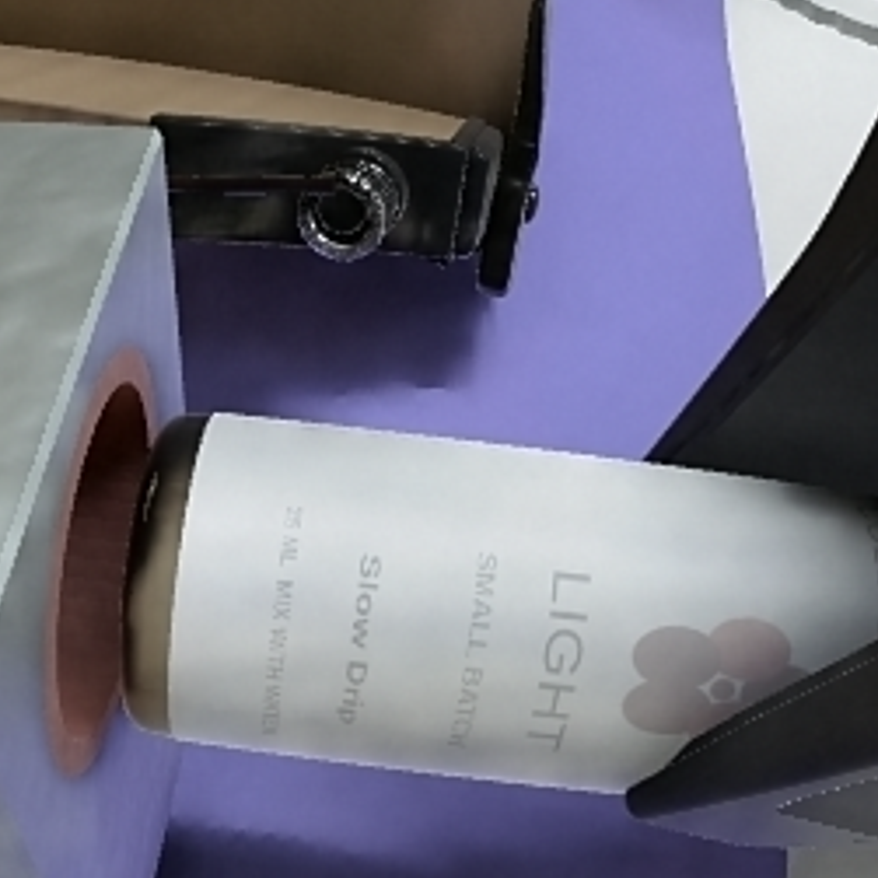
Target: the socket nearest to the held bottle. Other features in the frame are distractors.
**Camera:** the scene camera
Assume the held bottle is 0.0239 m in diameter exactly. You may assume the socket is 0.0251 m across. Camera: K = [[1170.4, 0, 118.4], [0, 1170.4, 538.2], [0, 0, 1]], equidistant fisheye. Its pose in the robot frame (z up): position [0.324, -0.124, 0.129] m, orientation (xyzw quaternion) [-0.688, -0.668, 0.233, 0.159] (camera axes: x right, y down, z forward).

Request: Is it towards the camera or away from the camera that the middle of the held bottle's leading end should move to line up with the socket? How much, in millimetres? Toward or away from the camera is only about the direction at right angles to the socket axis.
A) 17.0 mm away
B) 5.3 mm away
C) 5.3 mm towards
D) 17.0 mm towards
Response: C
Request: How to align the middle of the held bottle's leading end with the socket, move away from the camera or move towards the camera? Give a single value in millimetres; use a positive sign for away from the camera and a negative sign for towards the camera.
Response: -5.3
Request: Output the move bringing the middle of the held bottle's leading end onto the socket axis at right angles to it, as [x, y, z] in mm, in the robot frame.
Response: [2.4, -0.5, 4.7]
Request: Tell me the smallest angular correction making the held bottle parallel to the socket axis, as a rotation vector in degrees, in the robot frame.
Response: [0, 0, -1]
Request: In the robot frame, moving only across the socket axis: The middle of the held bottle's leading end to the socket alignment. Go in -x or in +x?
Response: +x
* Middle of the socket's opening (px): (109, 563)
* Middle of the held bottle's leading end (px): (148, 570)
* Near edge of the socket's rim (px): (63, 556)
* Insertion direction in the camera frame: [-0.97, -0.13, 0.21]
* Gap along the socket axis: 1.8 mm
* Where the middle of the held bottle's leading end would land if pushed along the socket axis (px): (124, 566)
